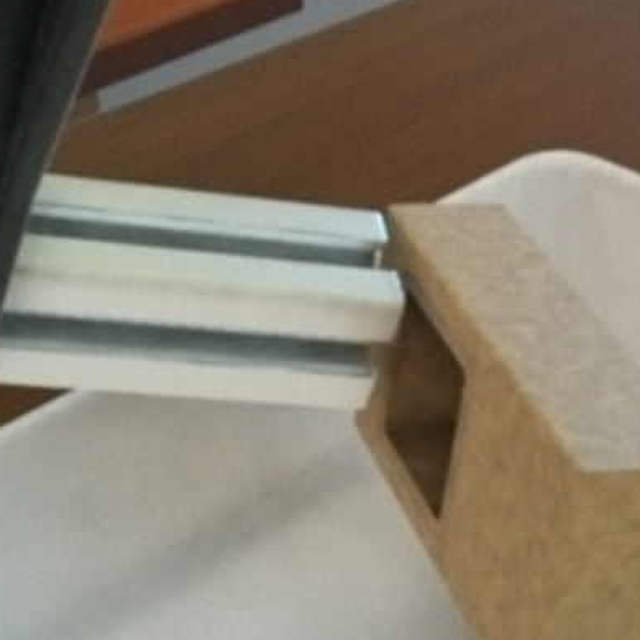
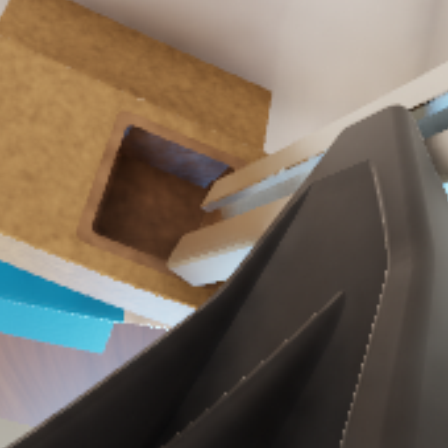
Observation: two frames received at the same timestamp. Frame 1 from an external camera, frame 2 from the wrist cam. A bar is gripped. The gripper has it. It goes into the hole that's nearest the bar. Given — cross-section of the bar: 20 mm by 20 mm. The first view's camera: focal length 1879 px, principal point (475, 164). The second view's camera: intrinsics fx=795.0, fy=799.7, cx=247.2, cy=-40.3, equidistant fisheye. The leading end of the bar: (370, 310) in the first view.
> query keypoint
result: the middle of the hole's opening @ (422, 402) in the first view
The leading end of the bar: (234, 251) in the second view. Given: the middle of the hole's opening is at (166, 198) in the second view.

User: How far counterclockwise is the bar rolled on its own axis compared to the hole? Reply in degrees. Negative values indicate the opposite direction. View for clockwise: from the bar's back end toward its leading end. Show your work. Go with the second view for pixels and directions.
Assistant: Across its leading end, its midline runs from (191, 220) to (276, 280)
Matched to the hole, that would run from (186, 231) to (280, 269)
So it's rolled about 13° clockwise
Answer: -13

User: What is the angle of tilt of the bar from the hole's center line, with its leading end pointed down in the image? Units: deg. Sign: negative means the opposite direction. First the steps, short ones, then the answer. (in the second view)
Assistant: Leading end at (234, 251)
10 mm back along its center line: (259, 244)
If it were straight, that would be at (257, 237)
The difference has a component of 6.4 px down in the image
At about 5.5 px/mm, that's 6.4 / 5.5 = 1.2 mm
Its back end leans asin(1.2 / 10) = 7° that way, so its leading end points up in the image
Answer: -7

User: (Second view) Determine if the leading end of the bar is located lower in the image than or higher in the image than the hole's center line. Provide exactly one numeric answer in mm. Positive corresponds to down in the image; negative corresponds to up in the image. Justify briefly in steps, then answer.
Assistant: Leading end at (234, 251), hole at (166, 198)
Gap along the axis ≈ 3.7 mm
Pushed straight in, it lands at (227, 256)
Its miss has a component of 48.8 px down in the image
Scale that way ≈ 5.06 px/mm
Offset = 48.8 / 5.06 = 9.6 mm
Answer: 9.6

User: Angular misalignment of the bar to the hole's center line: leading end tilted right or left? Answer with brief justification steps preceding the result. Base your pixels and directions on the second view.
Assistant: Leading end at (234, 251)
10 mm back along its center line: (259, 244)
If it were straight, that would be at (257, 237)
The difference has a component of 2.8 px right
At about 5.34 px/mm, that's 2.8 / 5.34 = 0.5 mm
Its back end leans asin(0.5 / 10) = 3° that way, so its leading end points left
Answer: Left
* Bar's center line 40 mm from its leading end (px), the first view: (81, 283)
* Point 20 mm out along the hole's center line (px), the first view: (279, 411)
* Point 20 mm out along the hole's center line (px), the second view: (204, 163)
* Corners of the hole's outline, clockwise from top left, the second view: (127, 122), (236, 168), (208, 276), (89, 231)
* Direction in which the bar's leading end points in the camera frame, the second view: [-0.45, 0.43, 0.78]
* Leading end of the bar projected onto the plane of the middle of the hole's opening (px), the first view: (395, 309)

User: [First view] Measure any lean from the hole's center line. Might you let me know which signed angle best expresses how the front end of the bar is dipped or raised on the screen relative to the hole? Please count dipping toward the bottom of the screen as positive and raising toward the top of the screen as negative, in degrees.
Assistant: +7°

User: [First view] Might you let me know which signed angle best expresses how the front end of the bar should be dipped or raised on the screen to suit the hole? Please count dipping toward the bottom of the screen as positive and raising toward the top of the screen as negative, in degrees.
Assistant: -7°
